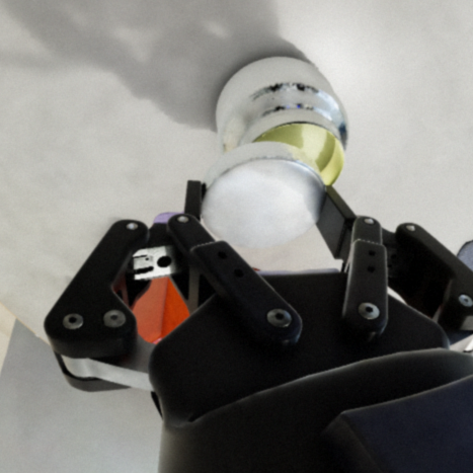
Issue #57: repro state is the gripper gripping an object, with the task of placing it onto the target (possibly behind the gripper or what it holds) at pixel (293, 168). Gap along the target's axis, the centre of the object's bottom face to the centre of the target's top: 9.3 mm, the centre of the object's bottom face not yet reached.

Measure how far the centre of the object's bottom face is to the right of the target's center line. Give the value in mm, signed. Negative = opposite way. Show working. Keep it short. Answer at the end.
Leading end at (261, 192), target at (293, 168)
Gap along the axis ≈ 9.3 mm
Pushed straight on, it lands at (259, 180)
Its miss has a component of 35.8 px to the left
Scale that way ≈ 1.85 px/mm
Offset = 35.8 / 1.85 = 19.4 mm
=> -19.4
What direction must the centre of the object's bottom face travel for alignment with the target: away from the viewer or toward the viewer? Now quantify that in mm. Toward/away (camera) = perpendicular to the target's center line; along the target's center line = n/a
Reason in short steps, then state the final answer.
Leading end at (261, 192), target at (293, 168)
Gap along the axis ≈ 9.3 mm
Pushed straight on, it lands at (259, 180)
Its miss has a component of 4.2 px away from the viewer
Scale that way ≈ 1.4 px/mm
Offset = 4.2 / 1.4 = 3.0 mm
=> toward, 3.0 mm
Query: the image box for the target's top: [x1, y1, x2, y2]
[240, 123, 344, 206]
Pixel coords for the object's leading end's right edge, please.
(321, 178)
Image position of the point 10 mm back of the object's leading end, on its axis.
(264, 205)
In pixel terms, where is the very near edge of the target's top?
(285, 123)
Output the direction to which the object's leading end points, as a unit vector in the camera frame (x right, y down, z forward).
[0.02, -0.61, 0.79]
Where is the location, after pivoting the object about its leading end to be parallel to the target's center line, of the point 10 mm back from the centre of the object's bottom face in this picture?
(263, 206)
